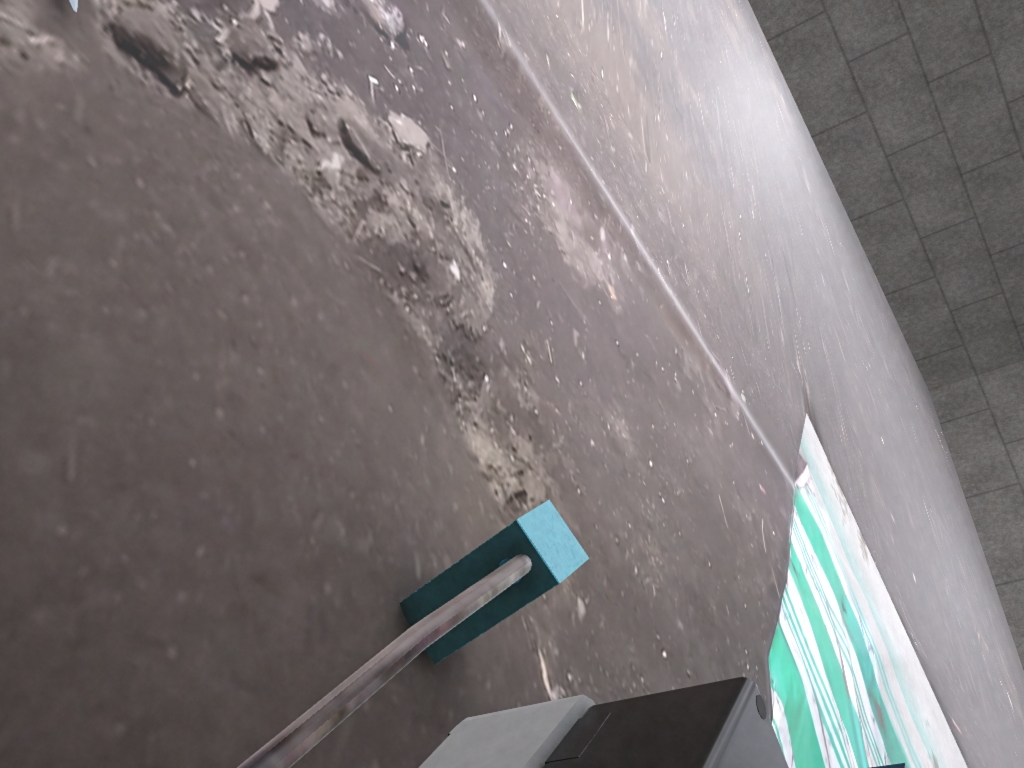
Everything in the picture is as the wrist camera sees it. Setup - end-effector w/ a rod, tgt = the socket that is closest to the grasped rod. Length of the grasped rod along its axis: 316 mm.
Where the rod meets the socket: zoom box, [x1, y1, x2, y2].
[480, 500, 580, 600]
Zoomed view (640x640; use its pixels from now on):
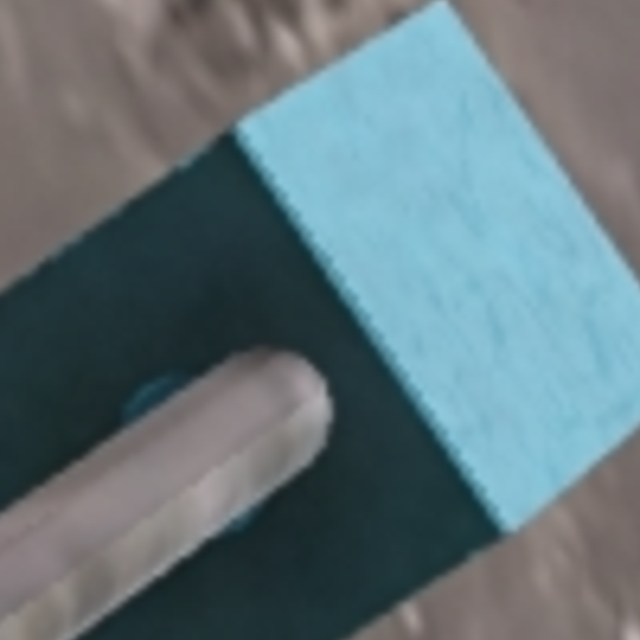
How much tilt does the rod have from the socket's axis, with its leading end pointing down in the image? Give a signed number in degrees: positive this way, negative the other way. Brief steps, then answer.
Leading end at (286, 397)
20 mm back along its center line: (143, 506)
If it were straight, that would be at (142, 502)
The difference has a component of 4.2 px down in the image
At about 17.34 px/mm, that's 4.2 / 17.34 = 0.2 mm
Its tail end leans asin(0.2 / 20) = 1° that way, so its leading end points up in the image
So: -1
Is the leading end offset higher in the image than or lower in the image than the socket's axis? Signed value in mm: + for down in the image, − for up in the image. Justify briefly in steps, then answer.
Leading end at (286, 397), socket at (194, 456)
Gap along the axis ≈ 0.0 mm
Pushed straight in, it lands at (286, 397)
Its miss has a component of 71.9 px up in the image
Scale that way ≈ 16.4 px/mm
Offset = 71.9 / 16.4 = 4.4 mm
So: -4.4
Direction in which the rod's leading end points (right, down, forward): [0.41, -0.13, 0.90]
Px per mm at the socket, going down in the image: 16.3
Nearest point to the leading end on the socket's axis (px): (194, 456)
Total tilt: 1 deg
